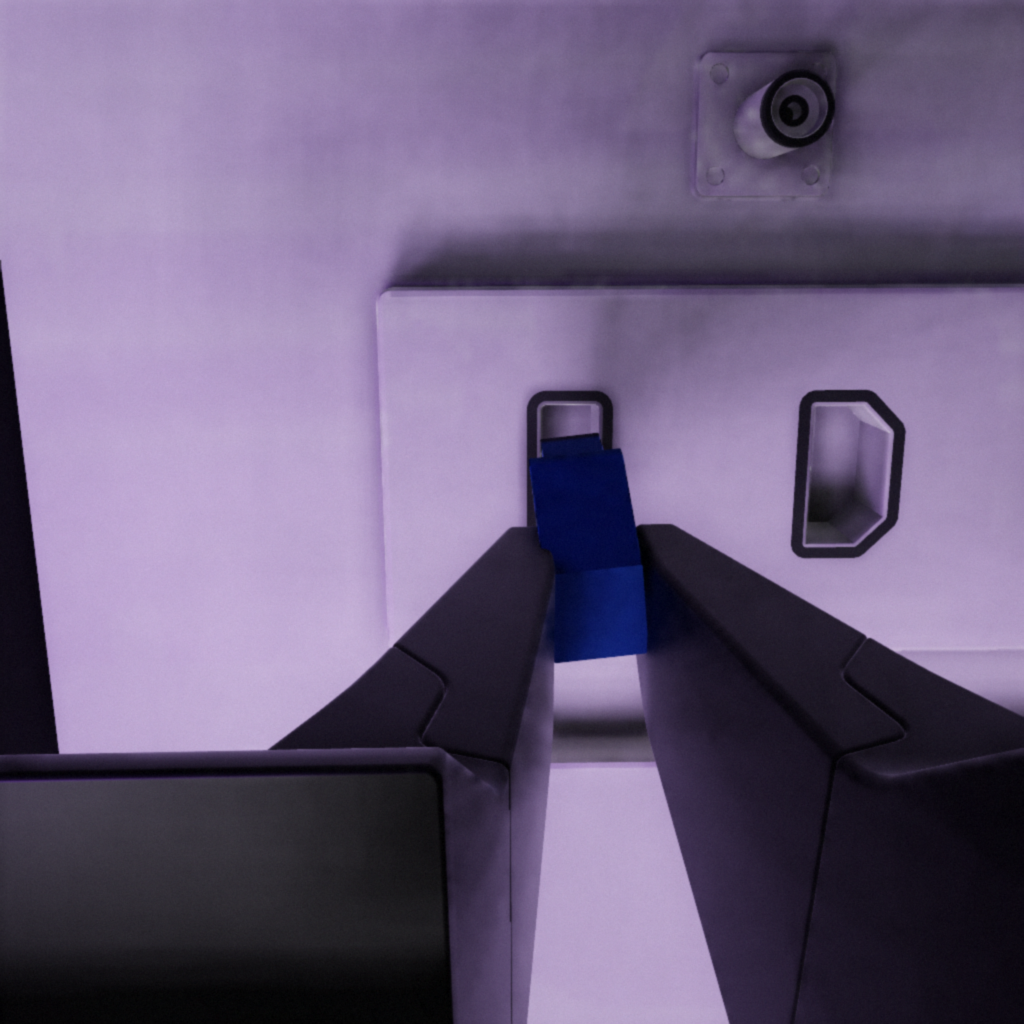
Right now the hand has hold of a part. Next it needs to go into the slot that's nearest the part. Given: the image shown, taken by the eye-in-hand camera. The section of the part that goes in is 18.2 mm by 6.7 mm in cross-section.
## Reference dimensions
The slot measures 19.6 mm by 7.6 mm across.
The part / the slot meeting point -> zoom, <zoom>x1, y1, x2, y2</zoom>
<zoom>430, 380, 760, 710</zoom>
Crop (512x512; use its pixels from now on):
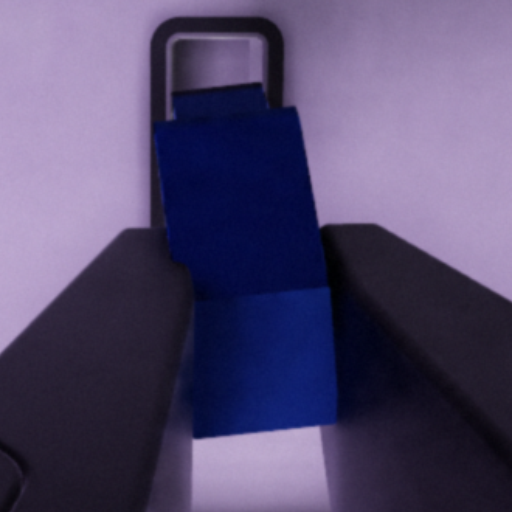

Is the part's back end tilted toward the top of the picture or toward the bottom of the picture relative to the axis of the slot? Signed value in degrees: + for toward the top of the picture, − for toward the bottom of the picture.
-10

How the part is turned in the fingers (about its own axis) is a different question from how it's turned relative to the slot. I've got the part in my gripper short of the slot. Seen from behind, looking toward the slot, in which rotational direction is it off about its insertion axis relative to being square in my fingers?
Counter-clockwise

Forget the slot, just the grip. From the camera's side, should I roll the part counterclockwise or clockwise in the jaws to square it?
clockwise

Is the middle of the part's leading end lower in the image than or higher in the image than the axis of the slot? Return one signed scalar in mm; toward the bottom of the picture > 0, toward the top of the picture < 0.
0.4

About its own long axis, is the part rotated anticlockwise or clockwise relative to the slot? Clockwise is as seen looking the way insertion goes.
Anticlockwise

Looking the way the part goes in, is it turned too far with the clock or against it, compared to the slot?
Against it
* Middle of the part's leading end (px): [227, 199]
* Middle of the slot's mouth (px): [216, 152]
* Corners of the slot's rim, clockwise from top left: [172, 38], [262, 38], [258, 263], [171, 263]
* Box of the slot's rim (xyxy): [171, 38, 262, 263]
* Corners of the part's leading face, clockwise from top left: [170, 91], [261, 81], [280, 301], [194, 310]
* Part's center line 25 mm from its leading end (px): [259, 360]
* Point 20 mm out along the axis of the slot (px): [235, 209]
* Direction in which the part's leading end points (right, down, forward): [-0.02, -0.40, 0.92]
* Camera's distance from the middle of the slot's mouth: 13.7 cm
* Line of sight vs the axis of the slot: 13°

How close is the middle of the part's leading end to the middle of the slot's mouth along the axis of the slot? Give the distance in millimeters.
Unclear from nearly end-on: about 10 to 25 mm. A side view would settle it.
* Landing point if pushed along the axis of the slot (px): [213, 157]
